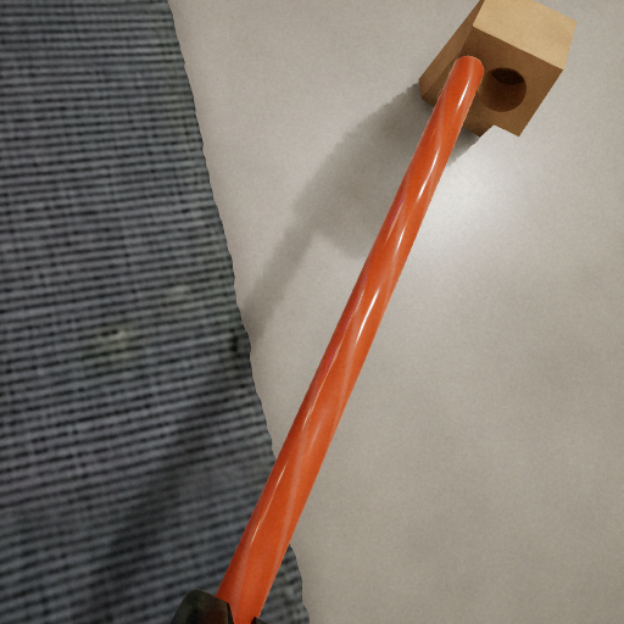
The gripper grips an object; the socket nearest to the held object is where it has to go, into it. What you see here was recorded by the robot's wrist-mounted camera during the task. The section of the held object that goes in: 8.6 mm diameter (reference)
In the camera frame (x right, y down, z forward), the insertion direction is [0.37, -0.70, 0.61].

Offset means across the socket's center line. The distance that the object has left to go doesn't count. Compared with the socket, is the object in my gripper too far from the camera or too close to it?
It's too close to the camera.
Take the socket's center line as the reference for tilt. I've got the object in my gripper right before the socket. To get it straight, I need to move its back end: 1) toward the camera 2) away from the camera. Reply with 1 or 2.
1
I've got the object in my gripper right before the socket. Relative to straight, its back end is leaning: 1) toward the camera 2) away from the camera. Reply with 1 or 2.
2
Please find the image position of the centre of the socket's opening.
(502, 90)
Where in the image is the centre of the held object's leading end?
(469, 68)
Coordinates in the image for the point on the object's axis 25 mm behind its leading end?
(441, 132)
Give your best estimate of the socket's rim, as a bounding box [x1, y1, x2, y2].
[478, 67, 526, 111]
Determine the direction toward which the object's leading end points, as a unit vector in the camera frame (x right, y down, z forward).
[0.39, -0.82, 0.41]
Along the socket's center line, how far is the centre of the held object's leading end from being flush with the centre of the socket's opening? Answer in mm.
5.4 mm
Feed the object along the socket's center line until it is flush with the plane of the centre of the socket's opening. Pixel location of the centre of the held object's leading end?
(473, 59)
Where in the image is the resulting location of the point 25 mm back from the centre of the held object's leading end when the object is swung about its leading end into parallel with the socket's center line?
(447, 114)
